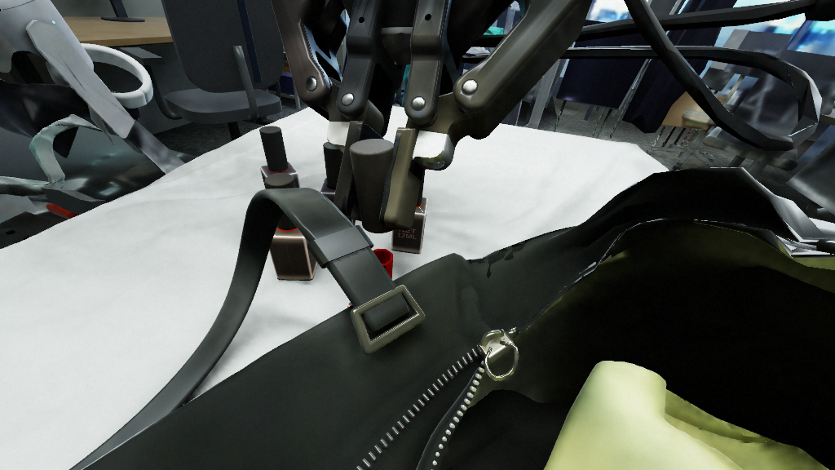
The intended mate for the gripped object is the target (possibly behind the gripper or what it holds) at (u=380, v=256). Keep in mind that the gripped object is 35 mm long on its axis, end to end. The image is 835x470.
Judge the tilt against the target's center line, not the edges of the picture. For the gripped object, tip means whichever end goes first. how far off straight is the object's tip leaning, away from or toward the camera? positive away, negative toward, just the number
-3.4°
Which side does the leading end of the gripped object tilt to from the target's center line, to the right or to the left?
Right
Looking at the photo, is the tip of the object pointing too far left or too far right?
It's pointing too far right.
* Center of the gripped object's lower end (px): [381, 222]
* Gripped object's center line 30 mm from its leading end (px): [373, 158]
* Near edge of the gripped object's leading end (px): [381, 233]
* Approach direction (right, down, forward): [-0.09, 0.78, 0.62]
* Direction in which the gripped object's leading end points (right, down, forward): [0.03, 0.81, 0.59]
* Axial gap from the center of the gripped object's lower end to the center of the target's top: 20.7 mm
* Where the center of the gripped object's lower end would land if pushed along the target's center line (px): [380, 256]
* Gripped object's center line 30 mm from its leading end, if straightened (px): [382, 159]
